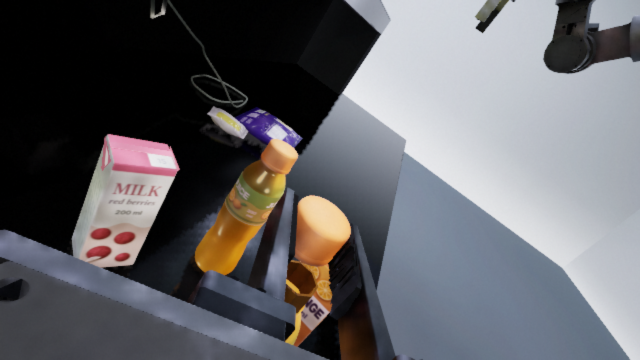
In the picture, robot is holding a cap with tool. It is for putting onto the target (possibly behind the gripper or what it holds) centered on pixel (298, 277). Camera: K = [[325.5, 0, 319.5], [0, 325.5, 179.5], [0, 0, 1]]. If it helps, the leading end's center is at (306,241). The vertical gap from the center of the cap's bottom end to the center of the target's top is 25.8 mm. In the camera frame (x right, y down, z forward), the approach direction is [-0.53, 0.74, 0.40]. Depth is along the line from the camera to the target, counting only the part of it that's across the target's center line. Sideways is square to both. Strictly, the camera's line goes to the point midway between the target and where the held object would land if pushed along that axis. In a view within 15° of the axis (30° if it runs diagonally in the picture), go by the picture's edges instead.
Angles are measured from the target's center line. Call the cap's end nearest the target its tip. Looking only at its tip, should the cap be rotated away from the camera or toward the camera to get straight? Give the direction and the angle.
Toward the camera, 4°
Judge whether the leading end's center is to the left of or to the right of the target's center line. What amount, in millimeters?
8.6 mm left
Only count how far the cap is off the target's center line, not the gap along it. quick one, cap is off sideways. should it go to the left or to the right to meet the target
to the right
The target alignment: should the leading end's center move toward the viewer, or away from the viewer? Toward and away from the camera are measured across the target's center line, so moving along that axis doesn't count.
Away
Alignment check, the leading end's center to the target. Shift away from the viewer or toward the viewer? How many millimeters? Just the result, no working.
6.2 mm away
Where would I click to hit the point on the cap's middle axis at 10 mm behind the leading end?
(317,228)
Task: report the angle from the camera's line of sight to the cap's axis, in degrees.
53
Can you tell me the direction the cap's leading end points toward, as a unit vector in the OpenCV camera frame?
[-0.52, 0.72, 0.46]
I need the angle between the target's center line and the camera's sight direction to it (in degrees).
51
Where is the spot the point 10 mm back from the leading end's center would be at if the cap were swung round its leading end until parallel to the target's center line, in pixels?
(317,227)
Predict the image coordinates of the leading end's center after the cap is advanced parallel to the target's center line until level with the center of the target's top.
(282,272)
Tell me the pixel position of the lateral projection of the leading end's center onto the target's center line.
(323,246)
